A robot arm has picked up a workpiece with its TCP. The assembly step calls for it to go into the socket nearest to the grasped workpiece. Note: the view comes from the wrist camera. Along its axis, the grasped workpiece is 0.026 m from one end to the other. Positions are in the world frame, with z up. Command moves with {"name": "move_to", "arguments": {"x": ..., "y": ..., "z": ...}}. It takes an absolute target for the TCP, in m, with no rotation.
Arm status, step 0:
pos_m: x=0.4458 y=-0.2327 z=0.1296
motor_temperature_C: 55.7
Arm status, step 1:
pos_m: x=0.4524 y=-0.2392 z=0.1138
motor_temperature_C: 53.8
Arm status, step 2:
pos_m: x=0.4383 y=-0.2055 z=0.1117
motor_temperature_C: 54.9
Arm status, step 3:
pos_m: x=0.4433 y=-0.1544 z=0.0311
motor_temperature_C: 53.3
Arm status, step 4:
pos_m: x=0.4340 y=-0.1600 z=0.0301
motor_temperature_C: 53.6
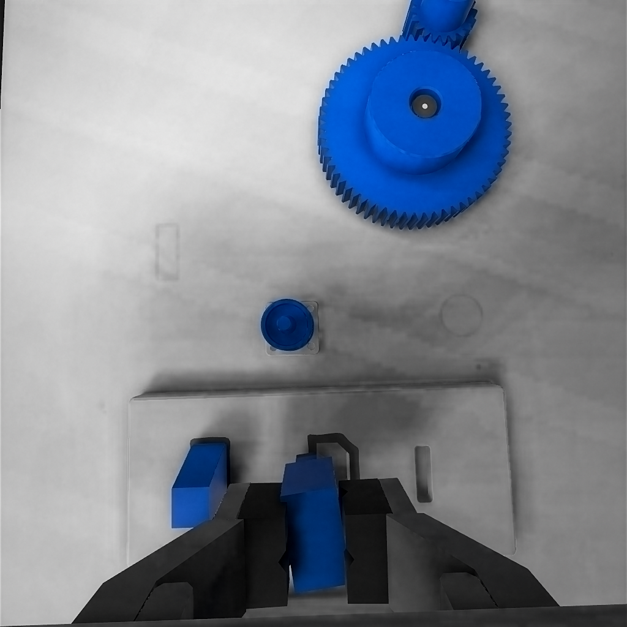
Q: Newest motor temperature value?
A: 53.6 C
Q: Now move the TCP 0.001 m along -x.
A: {"name": "move_to", "arguments": {"x": 0.4330, "y": -0.1600, "z": 0.0301}}
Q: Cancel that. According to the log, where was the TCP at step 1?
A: x=0.4524 y=-0.2392 z=0.1138
